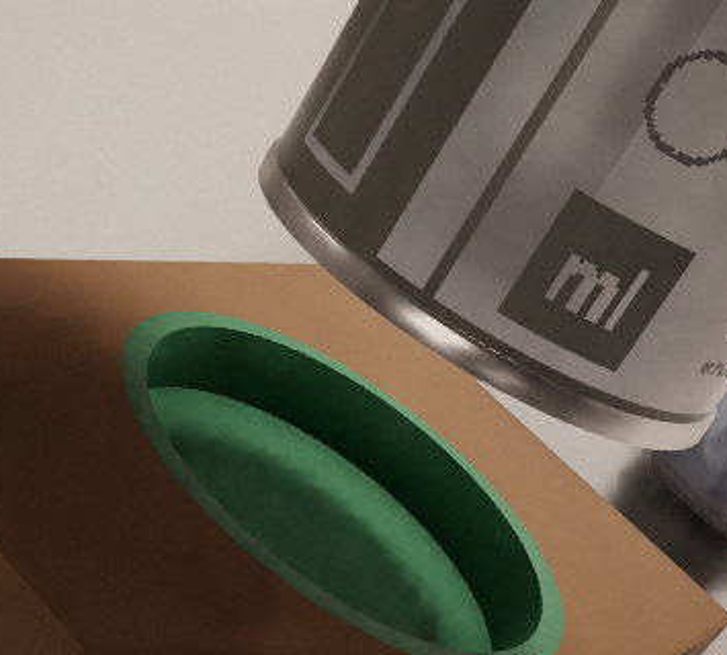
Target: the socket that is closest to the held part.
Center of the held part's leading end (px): (482, 291)
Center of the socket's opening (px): (350, 477)
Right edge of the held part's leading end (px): (702, 431)
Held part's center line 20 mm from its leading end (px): (565, 161)
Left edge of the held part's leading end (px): (270, 155)
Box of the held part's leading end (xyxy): [257, 152, 702, 451]
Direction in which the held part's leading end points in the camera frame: [-0.48, 0.81, 0.33]
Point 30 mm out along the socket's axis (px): (471, 316)
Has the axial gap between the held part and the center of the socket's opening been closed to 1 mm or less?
No
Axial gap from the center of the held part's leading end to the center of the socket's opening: 36.7 mm
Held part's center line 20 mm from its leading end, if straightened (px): (575, 167)
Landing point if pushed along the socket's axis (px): (326, 498)
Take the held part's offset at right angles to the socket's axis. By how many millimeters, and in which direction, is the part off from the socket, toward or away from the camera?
10.6 mm toward the camera
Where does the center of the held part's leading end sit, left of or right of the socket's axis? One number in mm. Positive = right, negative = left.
-0.8
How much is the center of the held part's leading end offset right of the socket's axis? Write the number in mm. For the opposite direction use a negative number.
-0.8
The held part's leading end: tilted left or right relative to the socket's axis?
Right
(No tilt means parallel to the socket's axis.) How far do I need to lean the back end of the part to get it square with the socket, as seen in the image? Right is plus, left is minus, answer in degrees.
4°
